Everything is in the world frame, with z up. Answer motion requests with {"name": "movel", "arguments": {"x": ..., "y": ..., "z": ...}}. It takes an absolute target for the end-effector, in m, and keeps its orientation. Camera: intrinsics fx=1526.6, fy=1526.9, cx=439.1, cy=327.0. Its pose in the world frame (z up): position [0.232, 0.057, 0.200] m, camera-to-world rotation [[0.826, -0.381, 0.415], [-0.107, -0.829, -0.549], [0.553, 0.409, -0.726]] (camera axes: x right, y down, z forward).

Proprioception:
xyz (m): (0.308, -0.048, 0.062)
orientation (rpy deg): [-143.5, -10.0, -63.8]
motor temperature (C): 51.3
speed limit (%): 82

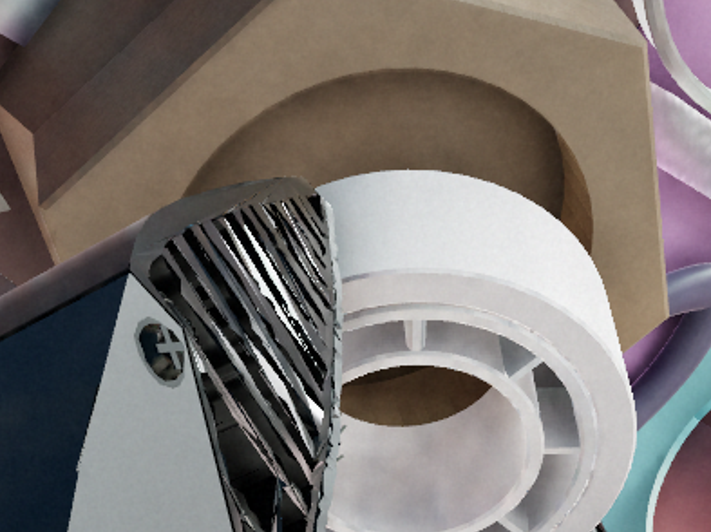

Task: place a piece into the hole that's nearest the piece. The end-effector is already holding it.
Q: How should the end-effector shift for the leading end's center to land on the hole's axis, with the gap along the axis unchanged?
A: {"name": "movel", "arguments": {"x": 0.308, "y": -0.045, "z": 0.062}}
